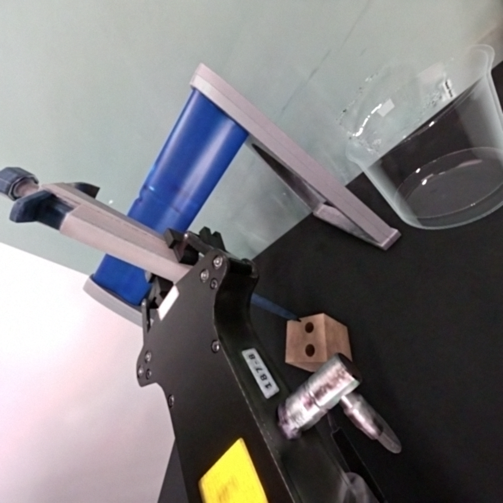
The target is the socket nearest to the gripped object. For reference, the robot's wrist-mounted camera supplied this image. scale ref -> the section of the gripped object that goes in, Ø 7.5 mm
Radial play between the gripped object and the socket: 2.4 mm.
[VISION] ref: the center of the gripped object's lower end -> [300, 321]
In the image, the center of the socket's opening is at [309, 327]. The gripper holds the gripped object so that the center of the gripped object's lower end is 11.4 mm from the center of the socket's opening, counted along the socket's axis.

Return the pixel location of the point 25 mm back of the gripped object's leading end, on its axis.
[284, 313]
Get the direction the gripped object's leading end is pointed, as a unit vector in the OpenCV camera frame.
[0.78, 0.48, 0.40]
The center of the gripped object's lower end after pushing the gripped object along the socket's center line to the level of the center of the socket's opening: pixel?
[307, 324]
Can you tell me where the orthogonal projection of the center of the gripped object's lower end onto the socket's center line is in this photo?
[302, 324]
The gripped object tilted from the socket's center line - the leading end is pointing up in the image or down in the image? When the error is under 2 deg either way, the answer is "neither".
neither
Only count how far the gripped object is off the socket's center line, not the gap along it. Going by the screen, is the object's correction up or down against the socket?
The correction is down on the screen.
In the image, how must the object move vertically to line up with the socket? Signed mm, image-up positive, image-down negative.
-1.7 mm
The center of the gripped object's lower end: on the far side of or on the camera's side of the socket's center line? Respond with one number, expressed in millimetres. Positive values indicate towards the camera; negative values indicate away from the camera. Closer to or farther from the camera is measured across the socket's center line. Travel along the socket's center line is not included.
-4.0
